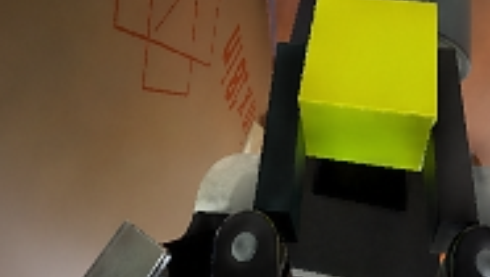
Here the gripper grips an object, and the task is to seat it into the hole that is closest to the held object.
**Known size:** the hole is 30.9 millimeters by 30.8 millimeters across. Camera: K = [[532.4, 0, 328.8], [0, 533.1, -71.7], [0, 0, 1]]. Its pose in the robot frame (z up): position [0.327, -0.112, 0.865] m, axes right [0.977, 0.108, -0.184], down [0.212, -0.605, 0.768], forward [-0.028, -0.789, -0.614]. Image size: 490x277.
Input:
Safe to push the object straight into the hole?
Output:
Not yet. Tilt the object's rear end 5 degrees towards the camera, pivoting on its leading end. Twist it 2 degrees clockwise, as seen from its rear end. Shift the object 2.8 mm away from the camera. Then slide it straight in.
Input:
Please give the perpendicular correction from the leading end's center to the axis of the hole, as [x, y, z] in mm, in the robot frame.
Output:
[0.0, 0.0, -2.8]
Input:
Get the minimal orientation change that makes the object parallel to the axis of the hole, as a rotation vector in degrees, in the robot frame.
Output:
[5, 1, 0]
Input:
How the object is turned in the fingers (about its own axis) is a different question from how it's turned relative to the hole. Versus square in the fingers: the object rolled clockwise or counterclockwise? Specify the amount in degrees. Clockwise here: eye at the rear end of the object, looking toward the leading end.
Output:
Clockwise, 5 degrees
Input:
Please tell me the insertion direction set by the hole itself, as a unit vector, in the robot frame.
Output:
[0.13, -0.99, 0.00]
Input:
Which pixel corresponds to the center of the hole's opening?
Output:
(364, 152)
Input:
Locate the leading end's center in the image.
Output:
(367, 108)
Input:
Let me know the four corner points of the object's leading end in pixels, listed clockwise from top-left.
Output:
(321, 54), (423, 66), (421, 172), (304, 156)
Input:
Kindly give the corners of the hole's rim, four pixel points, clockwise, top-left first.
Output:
(327, 100), (414, 115), (406, 211), (310, 193)
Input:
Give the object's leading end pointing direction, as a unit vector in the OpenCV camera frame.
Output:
[0.02, 0.69, 0.72]
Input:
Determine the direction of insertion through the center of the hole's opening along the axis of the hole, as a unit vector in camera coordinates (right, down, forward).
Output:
[0.02, 0.63, 0.78]
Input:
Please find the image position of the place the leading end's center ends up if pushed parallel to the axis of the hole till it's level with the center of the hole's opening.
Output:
(363, 160)
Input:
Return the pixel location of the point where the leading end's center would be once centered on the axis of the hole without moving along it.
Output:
(369, 98)
